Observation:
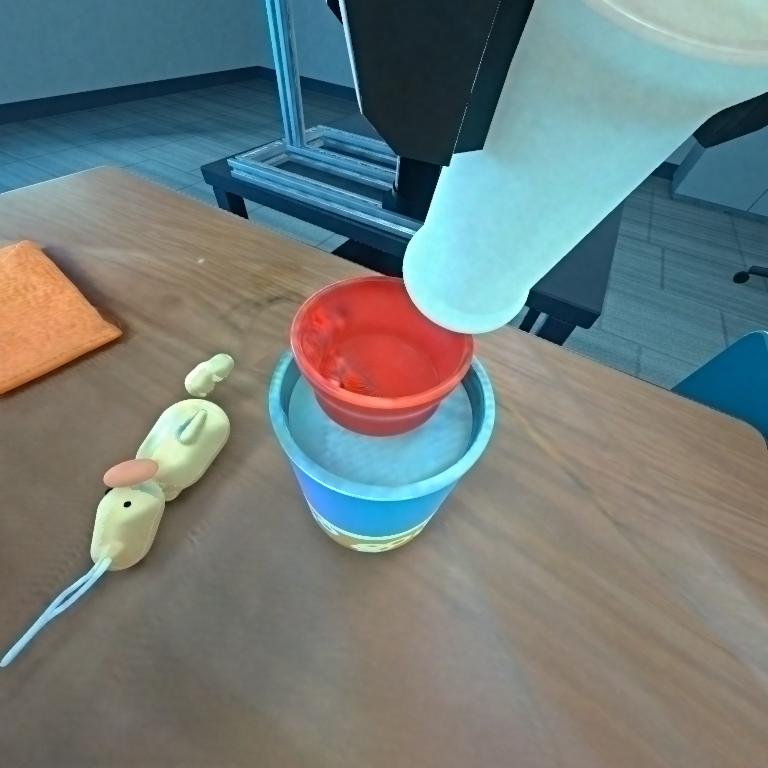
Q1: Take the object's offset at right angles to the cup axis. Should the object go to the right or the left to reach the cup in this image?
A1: The left
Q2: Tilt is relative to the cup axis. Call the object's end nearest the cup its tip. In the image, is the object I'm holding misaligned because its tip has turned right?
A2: No
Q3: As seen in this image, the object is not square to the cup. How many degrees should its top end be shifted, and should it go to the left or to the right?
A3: 6.7 degrees, to the left
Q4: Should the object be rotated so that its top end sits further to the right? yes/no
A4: no
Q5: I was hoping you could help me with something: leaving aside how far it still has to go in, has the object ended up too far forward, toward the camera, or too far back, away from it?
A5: back
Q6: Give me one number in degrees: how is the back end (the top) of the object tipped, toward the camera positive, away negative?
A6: +22.9°
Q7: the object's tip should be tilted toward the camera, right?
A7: yes
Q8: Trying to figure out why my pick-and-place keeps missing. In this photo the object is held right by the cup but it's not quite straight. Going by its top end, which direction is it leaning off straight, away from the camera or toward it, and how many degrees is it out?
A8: Toward the camera, 22.9°
